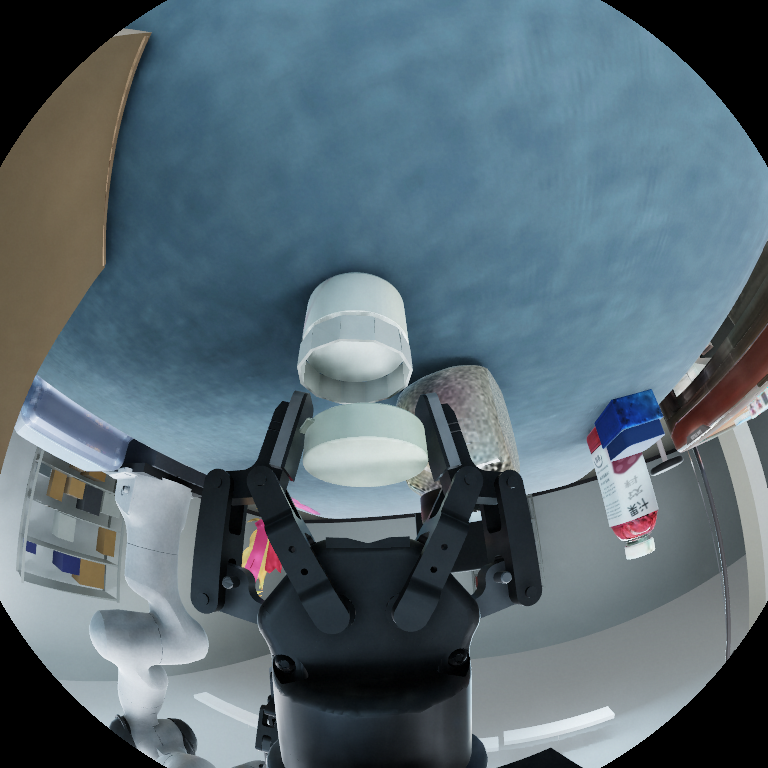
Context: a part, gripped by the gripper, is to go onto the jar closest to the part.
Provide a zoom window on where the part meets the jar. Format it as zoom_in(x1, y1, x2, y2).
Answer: zoom_in(230, 250, 460, 480)
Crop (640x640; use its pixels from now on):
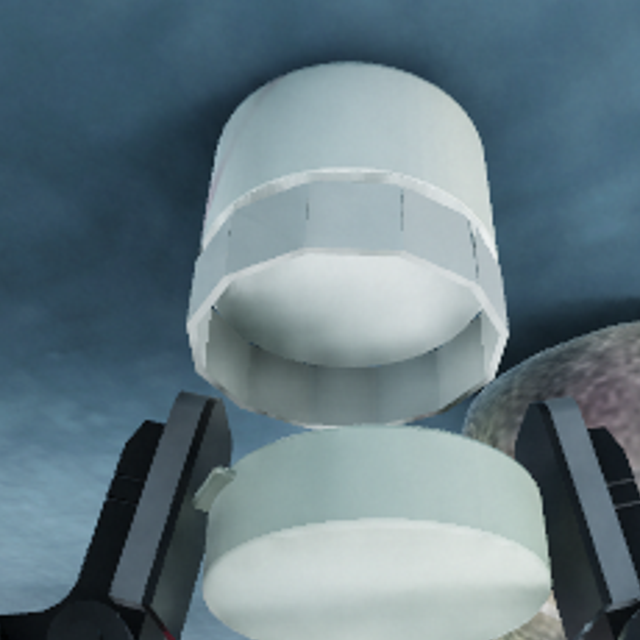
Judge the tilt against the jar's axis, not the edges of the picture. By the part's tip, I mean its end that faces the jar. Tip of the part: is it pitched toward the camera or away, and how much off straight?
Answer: Away, 5°
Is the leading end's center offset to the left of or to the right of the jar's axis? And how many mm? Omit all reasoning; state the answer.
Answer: 4.4 mm right
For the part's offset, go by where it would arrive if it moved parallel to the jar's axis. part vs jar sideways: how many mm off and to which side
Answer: 4.4 mm, right
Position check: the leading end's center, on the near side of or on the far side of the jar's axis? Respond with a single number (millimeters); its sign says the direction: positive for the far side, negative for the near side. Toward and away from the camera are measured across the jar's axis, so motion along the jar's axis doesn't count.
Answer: 14.2
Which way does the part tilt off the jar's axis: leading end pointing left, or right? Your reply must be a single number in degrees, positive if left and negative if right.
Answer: 0
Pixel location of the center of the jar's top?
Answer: [347, 353]
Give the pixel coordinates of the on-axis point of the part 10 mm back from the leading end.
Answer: [376, 571]
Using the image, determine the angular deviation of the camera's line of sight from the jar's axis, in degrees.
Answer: 56
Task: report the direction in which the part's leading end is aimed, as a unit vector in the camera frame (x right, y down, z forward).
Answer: [-0.05, -0.79, 0.61]
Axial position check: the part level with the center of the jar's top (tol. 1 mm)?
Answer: No
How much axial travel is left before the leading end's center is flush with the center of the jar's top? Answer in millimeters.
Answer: 22.2 mm
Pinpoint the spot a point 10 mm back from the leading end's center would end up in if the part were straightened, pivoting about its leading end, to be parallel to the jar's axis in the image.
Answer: [376, 573]
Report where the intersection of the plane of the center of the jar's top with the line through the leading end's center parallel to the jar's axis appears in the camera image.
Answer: [373, 398]
